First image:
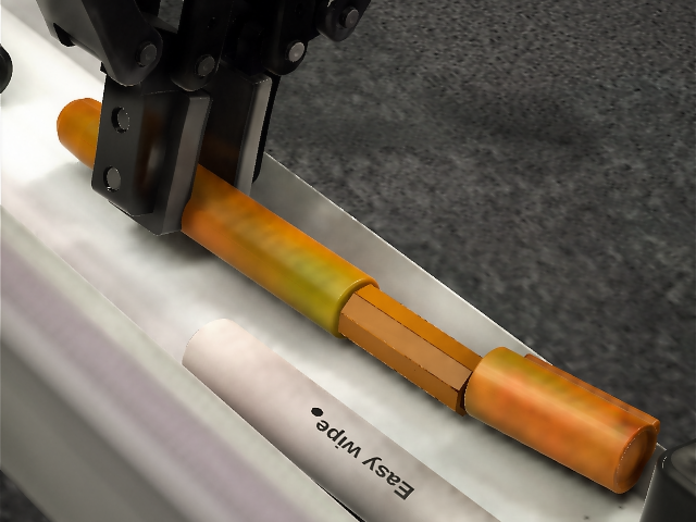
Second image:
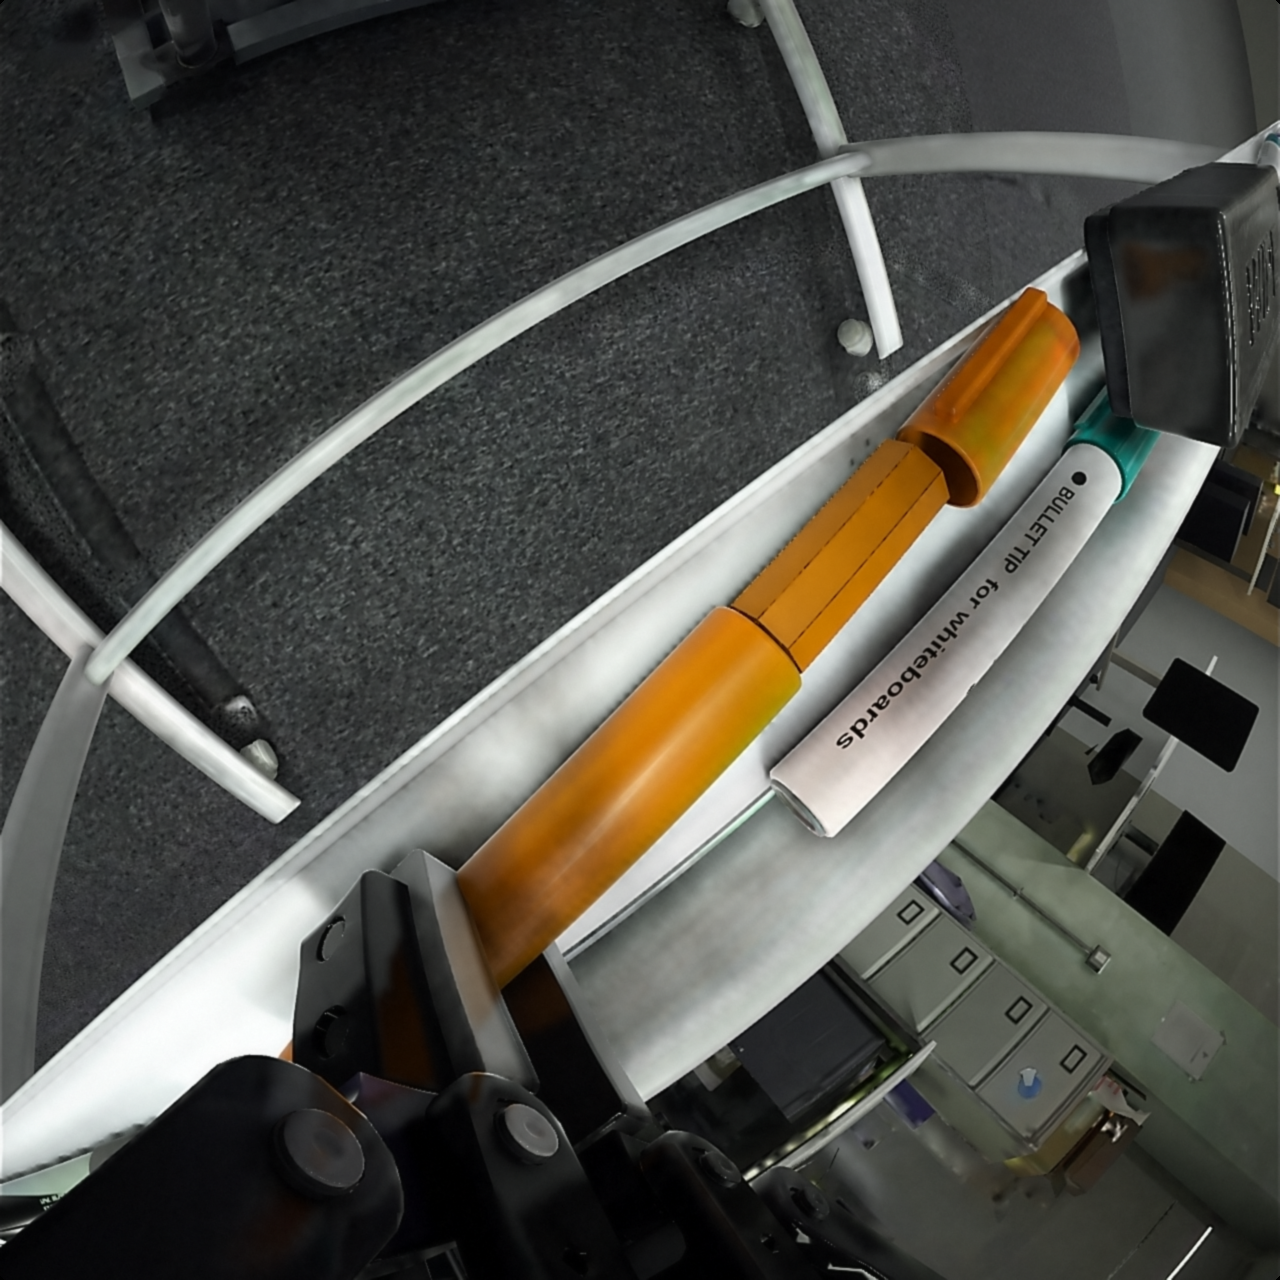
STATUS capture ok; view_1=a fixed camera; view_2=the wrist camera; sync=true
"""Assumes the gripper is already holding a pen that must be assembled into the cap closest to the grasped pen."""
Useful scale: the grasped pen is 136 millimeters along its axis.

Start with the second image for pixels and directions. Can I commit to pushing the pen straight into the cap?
No. Tilt the pen's tail end 5° farther from the camera, pivoting on its leading end. Shift the pen 2.3 mm right and 2.5 mm closer to the camera. Then guide it straight in.
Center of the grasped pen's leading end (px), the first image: x=476, y=389
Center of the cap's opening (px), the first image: x=487, y=381
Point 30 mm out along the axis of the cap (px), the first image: x=379, y=323
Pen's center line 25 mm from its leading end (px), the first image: x=393, y=333
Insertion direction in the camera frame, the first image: [0.76, 0.39, -0.52]
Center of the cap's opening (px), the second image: x=936, y=469
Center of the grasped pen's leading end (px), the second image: x=911, y=474
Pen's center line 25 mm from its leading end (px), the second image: x=812, y=587
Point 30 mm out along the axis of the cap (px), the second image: x=813, y=614
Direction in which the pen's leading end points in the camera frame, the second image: [0.69, -0.71, 0.11]
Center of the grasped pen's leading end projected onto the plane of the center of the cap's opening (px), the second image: x=919, y=465
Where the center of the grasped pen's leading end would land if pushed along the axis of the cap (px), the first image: x=484, y=394

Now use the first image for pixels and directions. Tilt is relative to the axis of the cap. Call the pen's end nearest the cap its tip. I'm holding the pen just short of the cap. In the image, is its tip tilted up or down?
Down

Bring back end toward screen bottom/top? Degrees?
Toward screen bottom, 5°
